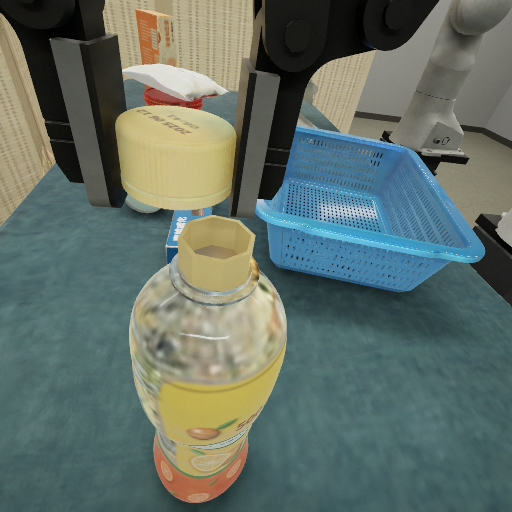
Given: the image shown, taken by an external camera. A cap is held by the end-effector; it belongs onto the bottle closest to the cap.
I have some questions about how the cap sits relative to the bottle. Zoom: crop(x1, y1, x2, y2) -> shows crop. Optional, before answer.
crop(0, 30, 300, 330)
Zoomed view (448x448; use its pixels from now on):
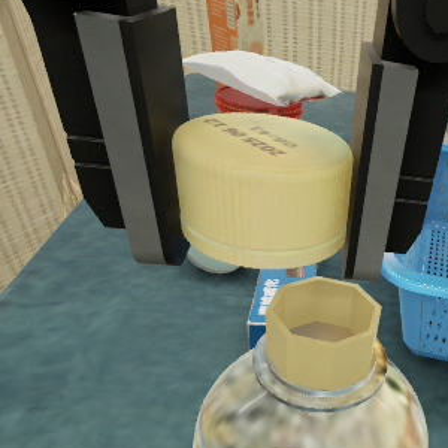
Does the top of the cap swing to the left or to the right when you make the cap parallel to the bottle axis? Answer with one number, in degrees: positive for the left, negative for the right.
1
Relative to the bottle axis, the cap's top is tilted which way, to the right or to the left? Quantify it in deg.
Right, 1°
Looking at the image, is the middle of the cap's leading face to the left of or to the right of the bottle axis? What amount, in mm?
Left, 12 mm
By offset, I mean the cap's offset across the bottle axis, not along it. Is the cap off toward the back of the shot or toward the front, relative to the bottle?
Toward the back
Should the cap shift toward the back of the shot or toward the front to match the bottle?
Toward the front
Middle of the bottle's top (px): (325, 308)
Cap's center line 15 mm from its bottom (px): (266, 148)
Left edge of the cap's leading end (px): (183, 220)
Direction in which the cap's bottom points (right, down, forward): [-0.15, 0.75, 0.64]
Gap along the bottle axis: 17 mm
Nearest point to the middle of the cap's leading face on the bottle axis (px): (330, 239)
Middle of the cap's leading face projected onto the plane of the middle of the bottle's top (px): (269, 297)
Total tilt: 1°
